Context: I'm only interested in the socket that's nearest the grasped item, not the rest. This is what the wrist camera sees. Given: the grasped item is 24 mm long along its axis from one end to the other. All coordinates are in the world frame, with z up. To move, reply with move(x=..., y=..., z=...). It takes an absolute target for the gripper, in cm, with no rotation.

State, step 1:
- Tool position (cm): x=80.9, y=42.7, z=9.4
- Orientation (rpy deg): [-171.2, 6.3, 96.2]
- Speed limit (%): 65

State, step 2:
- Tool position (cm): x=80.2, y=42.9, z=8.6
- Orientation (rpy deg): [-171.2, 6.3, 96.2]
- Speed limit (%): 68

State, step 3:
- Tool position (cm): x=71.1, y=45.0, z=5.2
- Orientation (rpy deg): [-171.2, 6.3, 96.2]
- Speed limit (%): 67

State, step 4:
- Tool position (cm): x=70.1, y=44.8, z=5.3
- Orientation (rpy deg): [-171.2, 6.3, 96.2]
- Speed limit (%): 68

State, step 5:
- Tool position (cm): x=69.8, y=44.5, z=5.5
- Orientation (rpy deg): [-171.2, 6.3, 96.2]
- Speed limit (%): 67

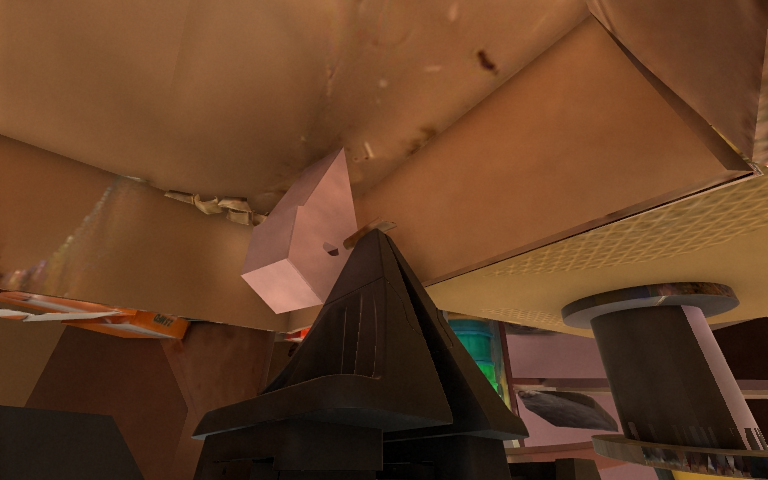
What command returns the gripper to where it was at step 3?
move(x=71.1, y=45.0, z=5.2)
